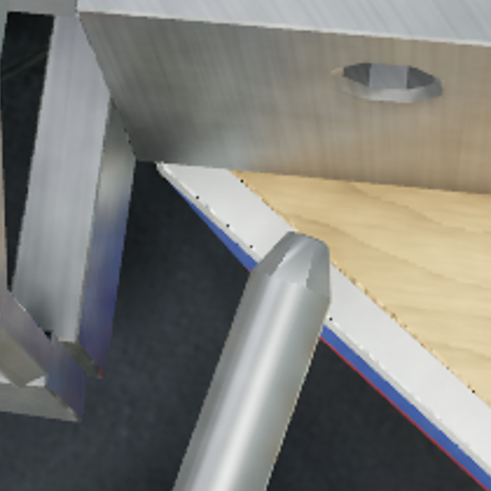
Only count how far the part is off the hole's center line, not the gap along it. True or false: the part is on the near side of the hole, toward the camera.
True

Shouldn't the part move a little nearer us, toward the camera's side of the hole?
No

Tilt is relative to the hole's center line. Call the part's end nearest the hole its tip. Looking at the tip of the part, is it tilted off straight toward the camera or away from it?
Toward

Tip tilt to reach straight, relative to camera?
7° away from the camera.

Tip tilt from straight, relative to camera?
7° toward the camera.

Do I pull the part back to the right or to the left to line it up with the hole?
right

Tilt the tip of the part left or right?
Left
